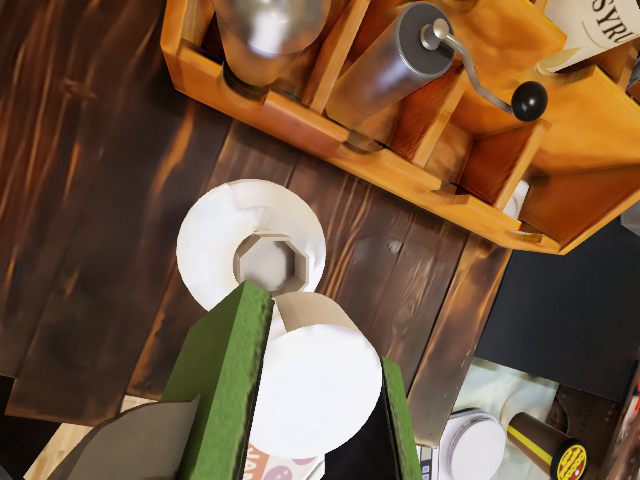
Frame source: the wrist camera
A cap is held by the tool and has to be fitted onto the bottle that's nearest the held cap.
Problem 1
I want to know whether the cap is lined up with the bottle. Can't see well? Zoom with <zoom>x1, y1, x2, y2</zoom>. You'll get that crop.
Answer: <zoom>100, 180, 400, 480</zoom>
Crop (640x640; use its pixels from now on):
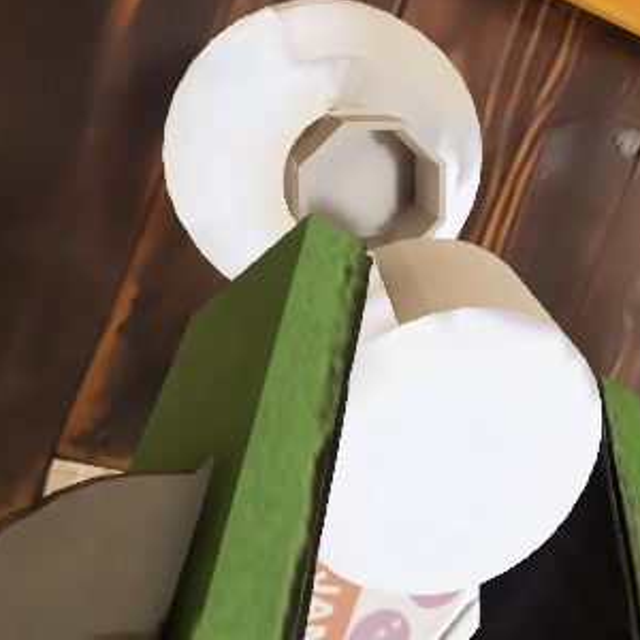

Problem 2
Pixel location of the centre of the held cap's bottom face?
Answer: (417, 357)

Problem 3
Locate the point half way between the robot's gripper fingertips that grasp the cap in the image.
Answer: (433, 355)

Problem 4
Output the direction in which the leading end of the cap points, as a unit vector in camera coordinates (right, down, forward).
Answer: [-0.28, -0.22, 0.93]

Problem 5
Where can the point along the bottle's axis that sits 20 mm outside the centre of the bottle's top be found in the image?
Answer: (401, 221)

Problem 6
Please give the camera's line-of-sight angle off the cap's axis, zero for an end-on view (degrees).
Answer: 34.3

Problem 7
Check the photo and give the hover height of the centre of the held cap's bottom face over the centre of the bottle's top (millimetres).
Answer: 31

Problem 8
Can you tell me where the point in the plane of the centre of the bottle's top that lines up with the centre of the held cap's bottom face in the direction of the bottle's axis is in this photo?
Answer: (372, 282)

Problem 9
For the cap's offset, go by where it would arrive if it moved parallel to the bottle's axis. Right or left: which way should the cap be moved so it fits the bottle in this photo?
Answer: right

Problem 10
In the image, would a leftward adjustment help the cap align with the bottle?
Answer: No

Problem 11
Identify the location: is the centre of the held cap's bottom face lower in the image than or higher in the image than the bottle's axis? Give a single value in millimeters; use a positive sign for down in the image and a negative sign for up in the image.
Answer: 15

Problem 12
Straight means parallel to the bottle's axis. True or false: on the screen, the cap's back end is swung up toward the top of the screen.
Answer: False
